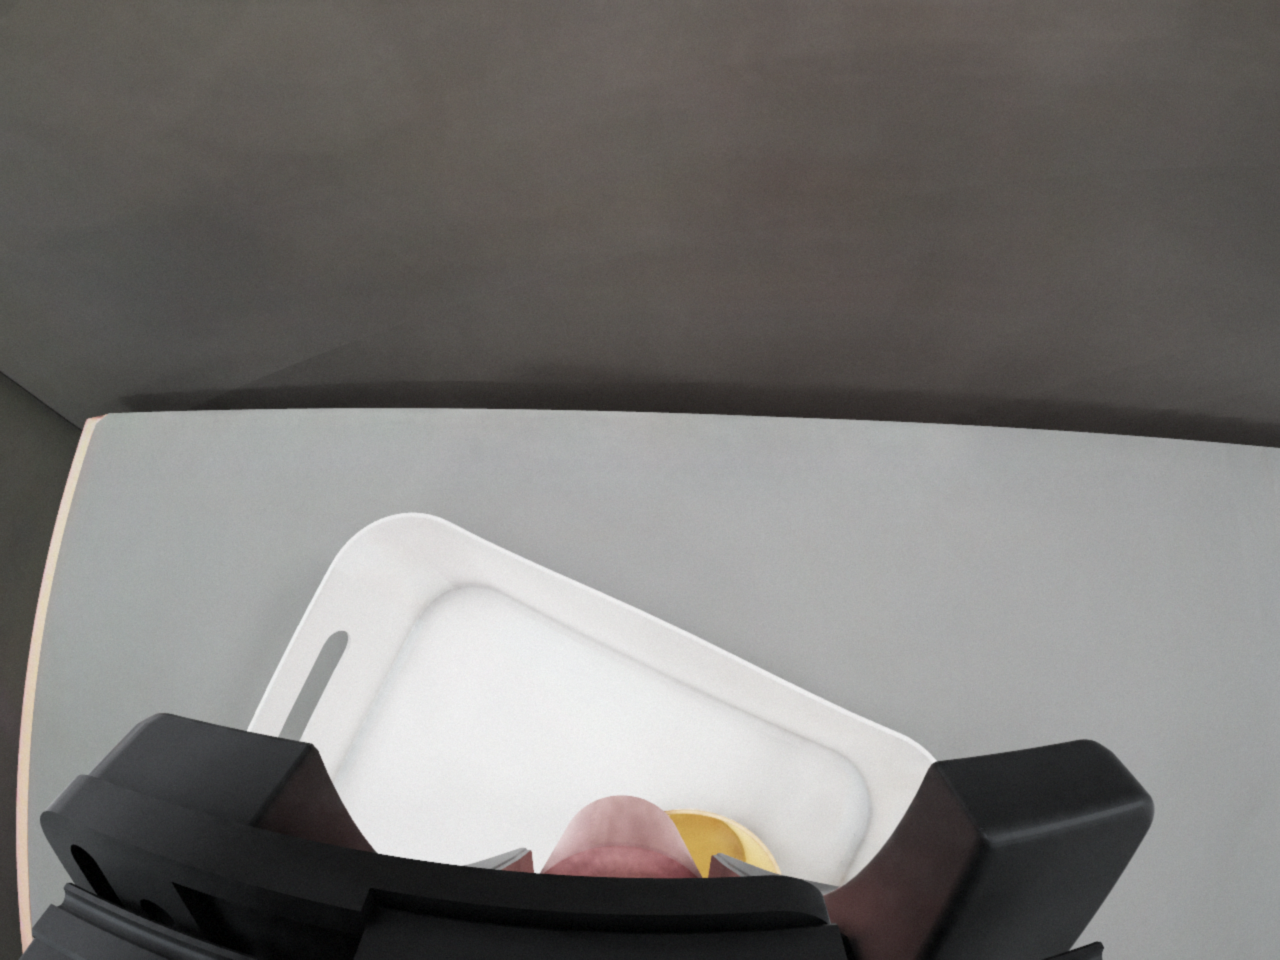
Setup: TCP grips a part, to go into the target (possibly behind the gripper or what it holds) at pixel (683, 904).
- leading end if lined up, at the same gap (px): (682, 909)
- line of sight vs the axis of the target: 16 degrees

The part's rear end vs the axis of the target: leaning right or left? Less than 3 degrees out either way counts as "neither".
right

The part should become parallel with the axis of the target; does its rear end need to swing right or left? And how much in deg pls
7 degrees left
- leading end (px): (621, 852)
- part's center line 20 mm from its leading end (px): (621, 863)
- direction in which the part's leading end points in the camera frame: [-0.02, 0.37, 0.93]

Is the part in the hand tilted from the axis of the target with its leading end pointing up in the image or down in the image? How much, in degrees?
0 degrees
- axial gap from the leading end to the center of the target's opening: 6.6 mm

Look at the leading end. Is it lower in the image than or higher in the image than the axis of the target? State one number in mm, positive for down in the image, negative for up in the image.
-22.5
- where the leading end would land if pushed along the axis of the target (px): (624, 848)

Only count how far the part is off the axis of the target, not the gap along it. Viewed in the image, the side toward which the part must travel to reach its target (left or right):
Right
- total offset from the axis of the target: 31.6 mm
